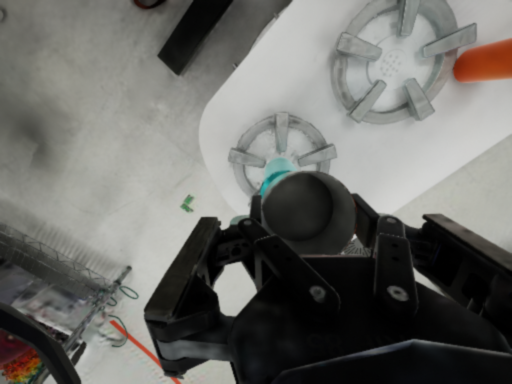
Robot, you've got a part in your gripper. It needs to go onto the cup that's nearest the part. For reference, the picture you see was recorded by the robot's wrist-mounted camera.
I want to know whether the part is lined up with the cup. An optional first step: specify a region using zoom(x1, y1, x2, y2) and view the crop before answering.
zoom(210, 120, 370, 280)
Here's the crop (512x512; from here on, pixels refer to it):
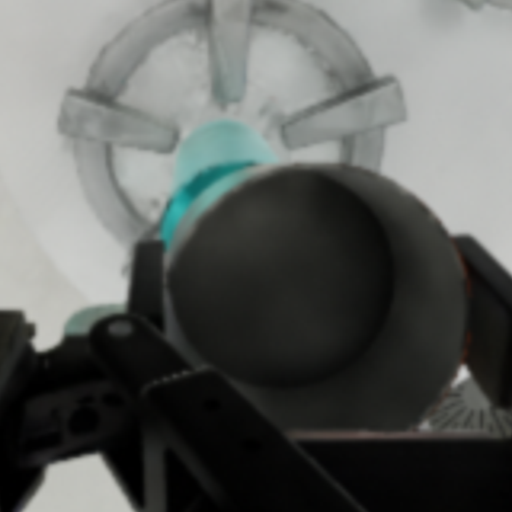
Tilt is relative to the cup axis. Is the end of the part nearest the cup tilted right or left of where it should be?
left
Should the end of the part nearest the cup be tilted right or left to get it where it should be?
right
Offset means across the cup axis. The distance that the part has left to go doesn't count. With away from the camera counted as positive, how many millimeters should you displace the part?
-8.7 mm
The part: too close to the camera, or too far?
Too far
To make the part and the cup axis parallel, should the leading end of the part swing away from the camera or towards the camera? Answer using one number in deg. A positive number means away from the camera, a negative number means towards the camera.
-18
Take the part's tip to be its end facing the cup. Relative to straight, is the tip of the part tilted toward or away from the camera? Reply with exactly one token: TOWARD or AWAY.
AWAY
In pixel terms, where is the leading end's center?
(276, 275)
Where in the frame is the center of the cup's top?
(238, 237)
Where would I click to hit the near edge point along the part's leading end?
(247, 167)
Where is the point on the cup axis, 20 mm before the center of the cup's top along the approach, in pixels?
(244, 267)
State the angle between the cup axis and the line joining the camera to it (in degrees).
25°
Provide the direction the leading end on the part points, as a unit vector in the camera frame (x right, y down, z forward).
[0.04, -0.10, 0.99]
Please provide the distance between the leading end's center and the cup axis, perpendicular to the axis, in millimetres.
11.9 mm
